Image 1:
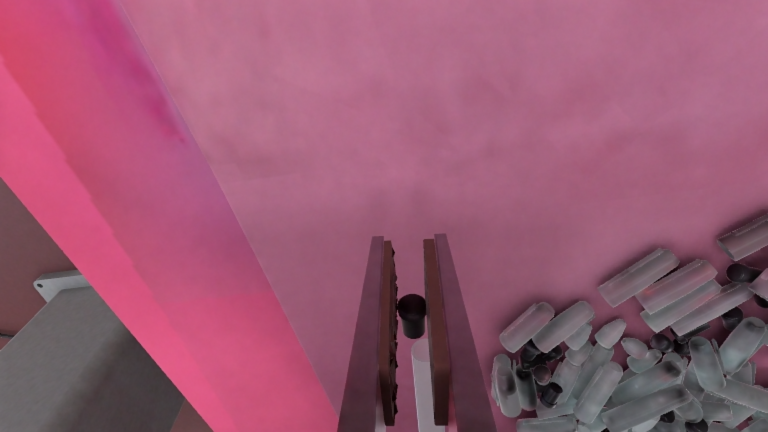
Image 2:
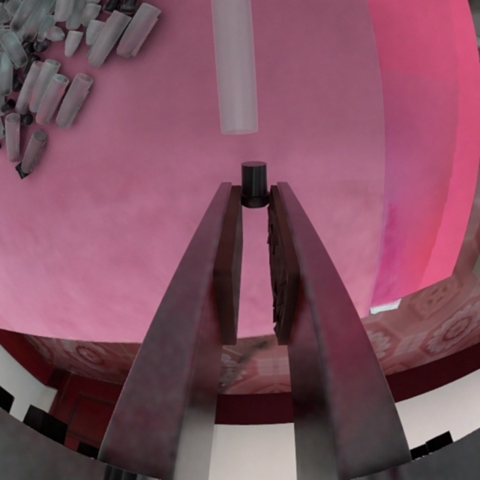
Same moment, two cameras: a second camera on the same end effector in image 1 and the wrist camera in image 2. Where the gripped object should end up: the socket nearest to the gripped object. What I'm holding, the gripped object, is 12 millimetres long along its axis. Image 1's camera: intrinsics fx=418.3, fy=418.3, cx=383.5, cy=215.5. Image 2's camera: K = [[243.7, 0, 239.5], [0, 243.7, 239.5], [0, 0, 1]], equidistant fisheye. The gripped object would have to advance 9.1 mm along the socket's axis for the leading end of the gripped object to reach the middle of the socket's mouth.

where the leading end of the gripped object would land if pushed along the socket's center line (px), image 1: (415, 350)
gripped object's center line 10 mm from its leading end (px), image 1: (412, 307)
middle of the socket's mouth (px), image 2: (239, 131)
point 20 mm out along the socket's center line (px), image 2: (243, 200)
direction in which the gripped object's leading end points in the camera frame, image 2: [-0.05, -0.87, -0.50]

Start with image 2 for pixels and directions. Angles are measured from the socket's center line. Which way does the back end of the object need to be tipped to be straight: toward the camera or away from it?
The back end needs to be tipped away from the camera.

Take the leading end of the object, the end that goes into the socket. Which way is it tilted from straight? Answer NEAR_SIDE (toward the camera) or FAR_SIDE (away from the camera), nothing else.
FAR_SIDE
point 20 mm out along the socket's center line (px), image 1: (422, 302)
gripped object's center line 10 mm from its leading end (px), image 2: (254, 197)

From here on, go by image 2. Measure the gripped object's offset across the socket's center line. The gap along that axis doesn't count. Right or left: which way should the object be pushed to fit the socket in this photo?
It should be pushed to the left.

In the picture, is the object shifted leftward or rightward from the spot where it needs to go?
It's shifted rightward.
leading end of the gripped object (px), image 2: (253, 163)
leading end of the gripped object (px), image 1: (413, 329)
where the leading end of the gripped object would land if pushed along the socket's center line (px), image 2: (252, 130)
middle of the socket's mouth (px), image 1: (426, 350)

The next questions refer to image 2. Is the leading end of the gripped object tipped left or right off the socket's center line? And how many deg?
1° right

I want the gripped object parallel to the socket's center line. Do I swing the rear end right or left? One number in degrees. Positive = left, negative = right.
-1
